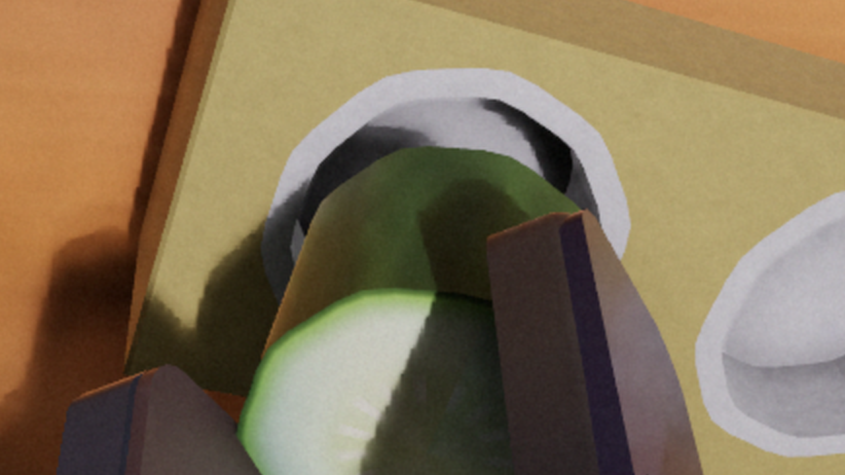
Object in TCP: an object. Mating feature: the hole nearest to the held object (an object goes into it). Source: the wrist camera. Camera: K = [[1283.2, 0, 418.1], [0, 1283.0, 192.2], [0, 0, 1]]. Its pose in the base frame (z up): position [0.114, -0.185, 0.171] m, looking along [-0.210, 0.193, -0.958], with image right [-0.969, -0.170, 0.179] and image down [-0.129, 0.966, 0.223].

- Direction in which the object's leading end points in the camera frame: [0.12, -0.49, 0.87]

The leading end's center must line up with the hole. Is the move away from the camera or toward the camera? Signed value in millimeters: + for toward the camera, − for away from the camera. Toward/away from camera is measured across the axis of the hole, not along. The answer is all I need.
-2.8

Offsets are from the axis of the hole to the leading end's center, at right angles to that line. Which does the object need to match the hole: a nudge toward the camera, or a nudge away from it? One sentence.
It needs a nudge away from the camera.
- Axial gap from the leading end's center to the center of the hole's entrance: 13.6 mm

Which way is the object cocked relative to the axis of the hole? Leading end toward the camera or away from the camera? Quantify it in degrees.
Away, 4.3 degrees
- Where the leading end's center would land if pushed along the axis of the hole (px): (434, 216)

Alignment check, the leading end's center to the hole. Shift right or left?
Right

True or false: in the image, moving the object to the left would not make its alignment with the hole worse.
False
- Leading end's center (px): (452, 292)
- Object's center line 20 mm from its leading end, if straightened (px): (487, 433)
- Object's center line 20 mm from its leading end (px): (429, 429)

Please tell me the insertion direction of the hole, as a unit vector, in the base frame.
[0.00, -0.30, -0.95]

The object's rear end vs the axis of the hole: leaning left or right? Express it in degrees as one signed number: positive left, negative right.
12.9

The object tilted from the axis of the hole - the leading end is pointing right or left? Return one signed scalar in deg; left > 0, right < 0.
-12.9
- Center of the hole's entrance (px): (446, 237)
